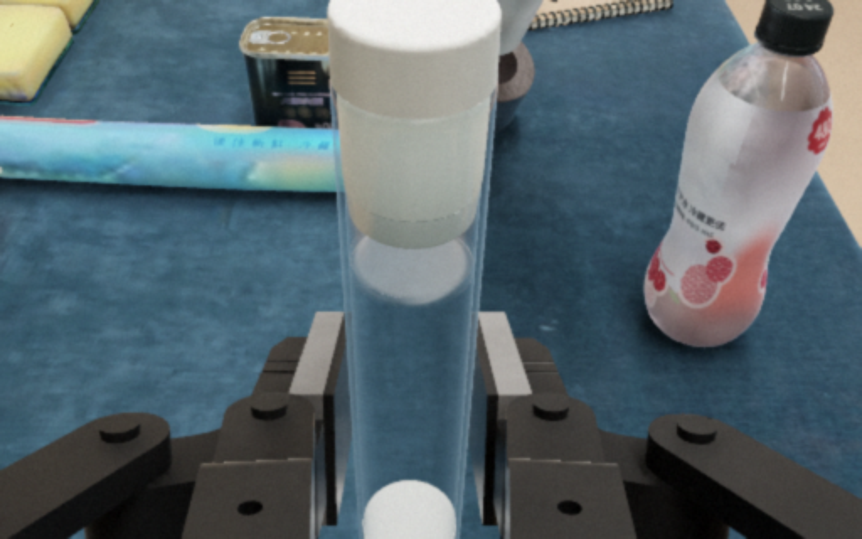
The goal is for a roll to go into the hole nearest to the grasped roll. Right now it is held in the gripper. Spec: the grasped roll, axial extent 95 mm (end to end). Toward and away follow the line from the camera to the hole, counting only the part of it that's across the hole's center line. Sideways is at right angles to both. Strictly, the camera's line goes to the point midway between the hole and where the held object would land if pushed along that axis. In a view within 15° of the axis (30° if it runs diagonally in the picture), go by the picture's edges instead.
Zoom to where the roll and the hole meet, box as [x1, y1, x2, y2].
[400, 0, 570, 170]
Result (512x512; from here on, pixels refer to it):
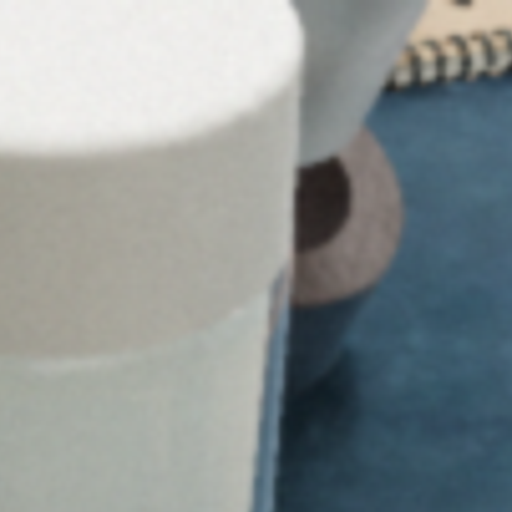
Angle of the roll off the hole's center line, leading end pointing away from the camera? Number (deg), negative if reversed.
+7
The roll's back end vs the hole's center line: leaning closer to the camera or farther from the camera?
closer
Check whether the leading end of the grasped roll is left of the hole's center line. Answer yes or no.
yes
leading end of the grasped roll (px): (272, 87)
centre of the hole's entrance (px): (259, 178)
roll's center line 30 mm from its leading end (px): (310, 11)
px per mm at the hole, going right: 3.9
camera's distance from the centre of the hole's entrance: 66.8 cm
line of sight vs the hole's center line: 45°
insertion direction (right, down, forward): [-0.27, 0.44, 0.86]
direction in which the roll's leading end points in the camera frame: [-0.23, 0.33, 0.92]
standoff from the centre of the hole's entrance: 29.7 mm
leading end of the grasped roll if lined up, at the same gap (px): (298, 99)
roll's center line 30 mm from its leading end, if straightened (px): (315, 0)
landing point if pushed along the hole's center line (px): (233, 167)
